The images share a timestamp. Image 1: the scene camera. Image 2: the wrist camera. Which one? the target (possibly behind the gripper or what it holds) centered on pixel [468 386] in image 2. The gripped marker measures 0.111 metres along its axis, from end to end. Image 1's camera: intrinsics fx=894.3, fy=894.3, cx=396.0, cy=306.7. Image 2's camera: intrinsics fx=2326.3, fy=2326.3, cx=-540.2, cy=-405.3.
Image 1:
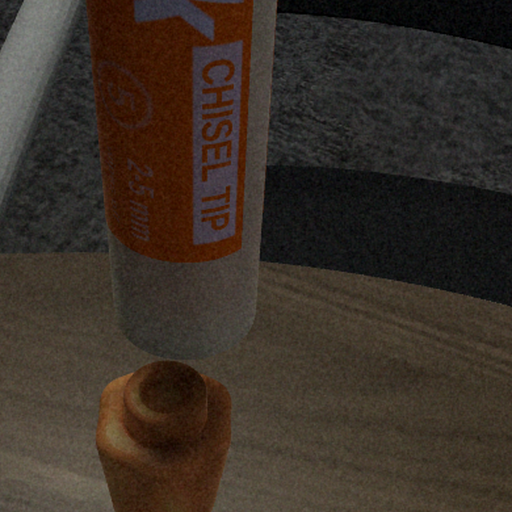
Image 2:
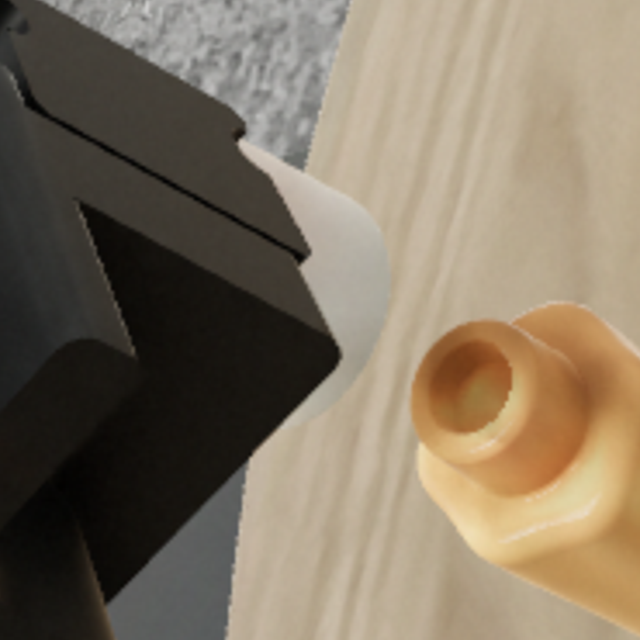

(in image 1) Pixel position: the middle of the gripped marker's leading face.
(186, 309)

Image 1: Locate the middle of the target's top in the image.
(166, 390)

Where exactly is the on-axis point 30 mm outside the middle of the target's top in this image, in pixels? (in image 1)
(167, 234)

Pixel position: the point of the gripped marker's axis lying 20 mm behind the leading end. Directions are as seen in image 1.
(184, 186)

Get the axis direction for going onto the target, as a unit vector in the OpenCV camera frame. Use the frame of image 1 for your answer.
[-0.20, 0.64, 0.75]

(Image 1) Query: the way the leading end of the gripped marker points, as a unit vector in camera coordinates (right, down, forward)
[-0.16, 0.70, 0.70]

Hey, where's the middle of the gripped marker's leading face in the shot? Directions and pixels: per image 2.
(299, 310)

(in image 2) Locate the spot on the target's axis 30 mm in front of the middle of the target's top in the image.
(164, 183)

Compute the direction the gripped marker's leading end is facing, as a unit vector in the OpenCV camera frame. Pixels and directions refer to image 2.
[0.85, 0.47, 0.23]

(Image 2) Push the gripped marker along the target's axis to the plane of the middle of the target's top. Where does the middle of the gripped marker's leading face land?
(407, 381)

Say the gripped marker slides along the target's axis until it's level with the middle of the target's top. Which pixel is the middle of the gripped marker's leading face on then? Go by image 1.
(184, 361)

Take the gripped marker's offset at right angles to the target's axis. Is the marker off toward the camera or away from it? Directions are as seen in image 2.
away

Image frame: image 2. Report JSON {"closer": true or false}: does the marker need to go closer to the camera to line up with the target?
{"closer": true}
